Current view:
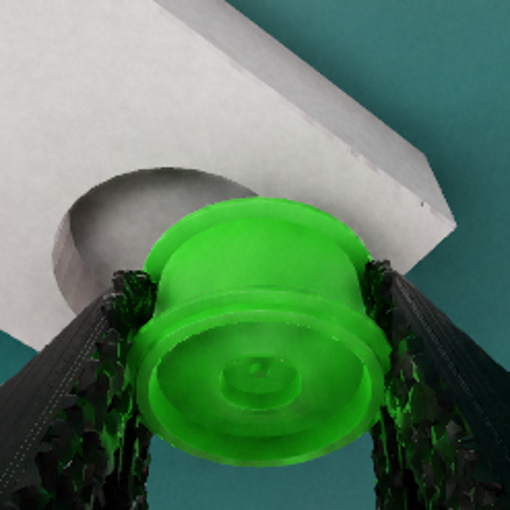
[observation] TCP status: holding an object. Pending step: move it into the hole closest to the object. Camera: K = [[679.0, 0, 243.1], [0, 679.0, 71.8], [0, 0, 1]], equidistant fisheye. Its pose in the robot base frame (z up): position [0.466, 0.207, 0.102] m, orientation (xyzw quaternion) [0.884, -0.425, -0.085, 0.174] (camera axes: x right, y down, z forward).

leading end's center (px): (258, 287)
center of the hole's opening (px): (176, 276)
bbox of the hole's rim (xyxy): [52, 166, 304, 362]
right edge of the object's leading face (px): (372, 291)
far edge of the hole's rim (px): (175, 362)
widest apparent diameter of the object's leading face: 230 px
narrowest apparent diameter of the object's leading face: 172 px
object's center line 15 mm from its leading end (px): (259, 361)
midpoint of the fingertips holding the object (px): (259, 302)
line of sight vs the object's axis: 41°
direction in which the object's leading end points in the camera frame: [0.01, -0.38, 0.92]
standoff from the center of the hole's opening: 2.4 mm
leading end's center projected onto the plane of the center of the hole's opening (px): (258, 277)
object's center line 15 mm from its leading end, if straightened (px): (260, 360)
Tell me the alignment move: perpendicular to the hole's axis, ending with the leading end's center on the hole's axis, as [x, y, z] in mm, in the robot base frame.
[-7.6, 9.7, 0.0]
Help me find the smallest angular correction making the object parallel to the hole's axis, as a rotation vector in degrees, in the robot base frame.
[0, 0, 0]
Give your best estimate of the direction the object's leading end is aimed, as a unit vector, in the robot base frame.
[0.01, 0.00, -1.00]
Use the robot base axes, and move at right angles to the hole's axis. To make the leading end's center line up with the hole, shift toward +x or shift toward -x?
-x
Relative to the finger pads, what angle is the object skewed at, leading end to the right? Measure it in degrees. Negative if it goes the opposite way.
0
